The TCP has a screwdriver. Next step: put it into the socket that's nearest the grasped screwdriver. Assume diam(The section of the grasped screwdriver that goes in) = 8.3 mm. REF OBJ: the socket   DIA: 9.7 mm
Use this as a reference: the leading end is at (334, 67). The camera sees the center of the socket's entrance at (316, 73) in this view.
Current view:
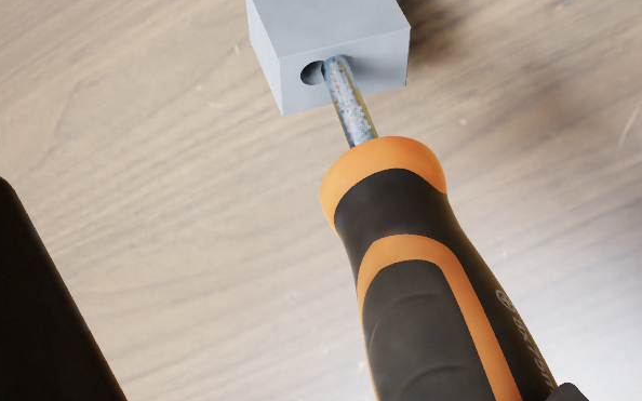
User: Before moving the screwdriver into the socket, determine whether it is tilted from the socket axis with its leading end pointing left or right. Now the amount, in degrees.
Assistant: Right, 2.9°

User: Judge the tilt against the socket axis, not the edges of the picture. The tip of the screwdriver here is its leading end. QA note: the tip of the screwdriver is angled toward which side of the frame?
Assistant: Right

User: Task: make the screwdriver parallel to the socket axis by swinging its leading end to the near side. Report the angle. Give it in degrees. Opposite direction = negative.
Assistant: 8.0

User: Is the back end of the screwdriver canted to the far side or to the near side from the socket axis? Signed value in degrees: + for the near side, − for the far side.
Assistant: 8.0

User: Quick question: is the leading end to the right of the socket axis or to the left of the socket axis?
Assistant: Right

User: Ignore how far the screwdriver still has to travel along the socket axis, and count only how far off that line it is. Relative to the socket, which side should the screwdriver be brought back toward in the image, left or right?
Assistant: Left

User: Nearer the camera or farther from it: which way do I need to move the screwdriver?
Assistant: Farther from it.

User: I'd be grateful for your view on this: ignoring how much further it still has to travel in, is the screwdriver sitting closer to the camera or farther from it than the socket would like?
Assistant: closer
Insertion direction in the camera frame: [-0.36, -0.76, 0.54]
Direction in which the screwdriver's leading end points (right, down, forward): [-0.28, -0.71, 0.65]
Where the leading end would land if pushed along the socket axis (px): (332, 63)
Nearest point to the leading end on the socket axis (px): (317, 77)
